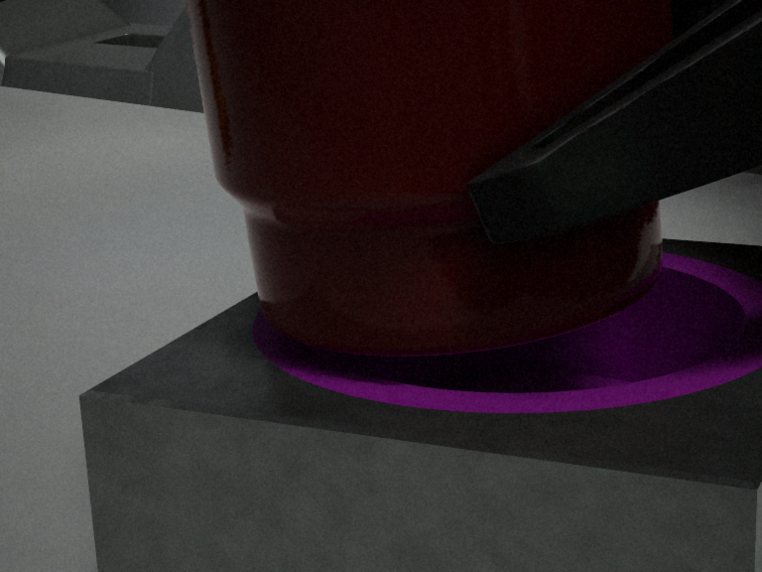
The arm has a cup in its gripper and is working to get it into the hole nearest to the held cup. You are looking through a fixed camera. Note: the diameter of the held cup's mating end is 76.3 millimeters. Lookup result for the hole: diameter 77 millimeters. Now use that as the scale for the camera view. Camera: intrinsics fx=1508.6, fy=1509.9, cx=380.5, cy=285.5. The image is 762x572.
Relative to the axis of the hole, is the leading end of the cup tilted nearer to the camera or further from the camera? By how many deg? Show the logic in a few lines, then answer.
Leading end at x=460, y=287
30 mm back along its center line: x=441, y=116
If it were straight, that would be at x=455, y=115
The difference has a component of 0.4 px nearer to the camera
At about 1.12 px/mm, that's 0.4 / 1.12 = 0.4 mm
Its top leans asin(0.4 / 30) = 1° that way, so its leading end points further from the camera
Final answer: Further, 1°
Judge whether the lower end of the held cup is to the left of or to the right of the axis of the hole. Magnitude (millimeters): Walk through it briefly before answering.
Leading end at x=460, y=287, hole at x=519, y=313
Gap along the axis ≈ 5.7 mm
Pushed straight in, it lands at x=461, y=319
Its miss has a component of 58.2 px to the left
Scale that way ≈ 5.76 px/mm
Offset = 58.2 / 5.76 = 10.1 mm
Final answer: Left, 10.1 mm
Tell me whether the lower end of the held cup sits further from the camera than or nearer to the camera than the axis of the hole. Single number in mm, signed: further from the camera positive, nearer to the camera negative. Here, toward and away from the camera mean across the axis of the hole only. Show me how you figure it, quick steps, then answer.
Leading end at x=460, y=287, hole at x=519, y=313
Gap along the axis ≈ 5.7 mm
Pushed straight in, it lands at x=461, y=319
Its miss has a component of 5.0 px nearer to the camera
Scale that way ≈ 1.8 px/mm
Offset = 5.0 / 1.8 = 2.8 mm
Final answer: -2.8
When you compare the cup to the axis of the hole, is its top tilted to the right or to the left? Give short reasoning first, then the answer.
Leading end at x=460, y=287
30 mm back along its center line: x=441, y=116
If it were straight, that would be at x=455, y=115
The difference has a component of 14.8 px to the left
At about 6.01 px/mm, that's 14.8 / 6.01 = 2.5 mm
Its top leans asin(2.5 / 30) = 5° that way, so its leading end points to the right
Final answer: Left
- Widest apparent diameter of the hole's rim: 447 px
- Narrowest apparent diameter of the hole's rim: 139 px
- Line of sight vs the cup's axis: 72°
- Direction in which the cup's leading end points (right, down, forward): [0.12, 0.95, 0.29]
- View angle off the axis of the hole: 72°
